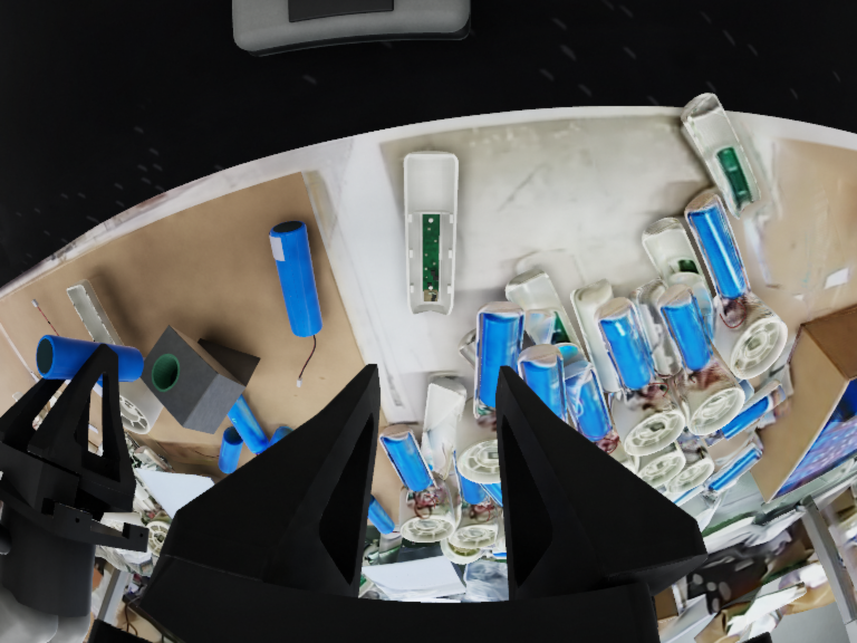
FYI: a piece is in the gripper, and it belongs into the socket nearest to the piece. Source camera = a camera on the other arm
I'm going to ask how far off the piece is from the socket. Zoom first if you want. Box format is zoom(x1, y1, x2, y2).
zoom(30, 260, 200, 430)
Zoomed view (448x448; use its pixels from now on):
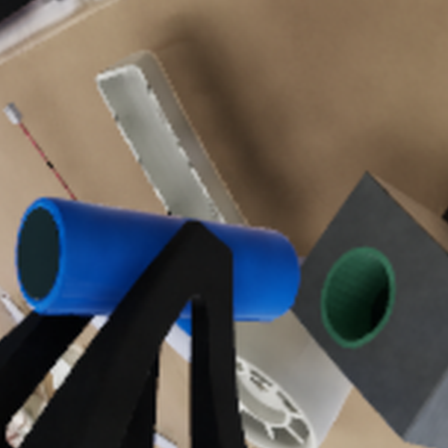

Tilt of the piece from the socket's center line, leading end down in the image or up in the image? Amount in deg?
13 degrees up

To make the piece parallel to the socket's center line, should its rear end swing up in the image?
Yes

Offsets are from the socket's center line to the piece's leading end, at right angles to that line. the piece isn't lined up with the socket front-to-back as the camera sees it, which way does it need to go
forward, toward the camera

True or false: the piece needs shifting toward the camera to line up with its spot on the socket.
True

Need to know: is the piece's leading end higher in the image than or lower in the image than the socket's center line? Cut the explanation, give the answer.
Lower

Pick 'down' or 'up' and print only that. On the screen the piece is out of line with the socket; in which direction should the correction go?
up

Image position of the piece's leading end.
(272, 276)

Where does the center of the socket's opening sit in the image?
(356, 297)

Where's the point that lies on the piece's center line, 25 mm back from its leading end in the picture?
(202, 270)

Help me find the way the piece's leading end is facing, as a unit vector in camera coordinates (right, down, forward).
[0.02, 0.14, 0.99]

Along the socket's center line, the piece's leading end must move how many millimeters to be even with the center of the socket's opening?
27 mm

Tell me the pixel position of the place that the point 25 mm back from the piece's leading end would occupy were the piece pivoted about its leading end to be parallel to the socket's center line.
(206, 245)
